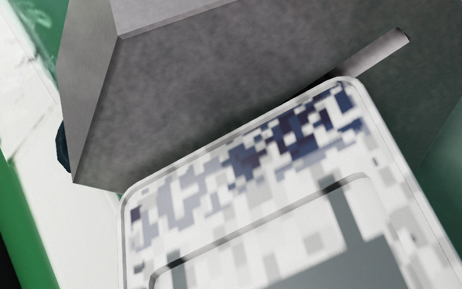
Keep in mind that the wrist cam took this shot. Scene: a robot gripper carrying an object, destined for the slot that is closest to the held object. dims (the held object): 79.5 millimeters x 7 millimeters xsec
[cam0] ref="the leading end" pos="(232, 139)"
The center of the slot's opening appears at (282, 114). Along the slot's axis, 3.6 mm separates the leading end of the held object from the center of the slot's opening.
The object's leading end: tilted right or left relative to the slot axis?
Right
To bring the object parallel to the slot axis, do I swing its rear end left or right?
Right
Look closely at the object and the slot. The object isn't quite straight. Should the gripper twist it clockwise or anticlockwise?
anticlockwise
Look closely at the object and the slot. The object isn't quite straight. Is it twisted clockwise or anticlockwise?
clockwise
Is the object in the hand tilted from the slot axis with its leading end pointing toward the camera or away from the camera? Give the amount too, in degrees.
17° away
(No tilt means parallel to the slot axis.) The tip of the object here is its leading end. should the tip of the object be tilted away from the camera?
no
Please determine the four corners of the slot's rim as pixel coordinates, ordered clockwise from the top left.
(171, 177), (396, 25), (412, 39), (193, 183)
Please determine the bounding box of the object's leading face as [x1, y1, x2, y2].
[125, 73, 348, 197]
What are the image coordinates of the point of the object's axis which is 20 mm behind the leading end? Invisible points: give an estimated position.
(246, 192)
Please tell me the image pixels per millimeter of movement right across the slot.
3.4
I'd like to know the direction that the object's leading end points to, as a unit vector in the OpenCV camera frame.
[-0.11, -0.59, 0.80]
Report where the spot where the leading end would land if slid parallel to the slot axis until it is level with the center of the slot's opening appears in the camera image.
(229, 129)
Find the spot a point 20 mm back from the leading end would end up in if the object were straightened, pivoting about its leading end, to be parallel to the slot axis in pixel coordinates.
(254, 202)
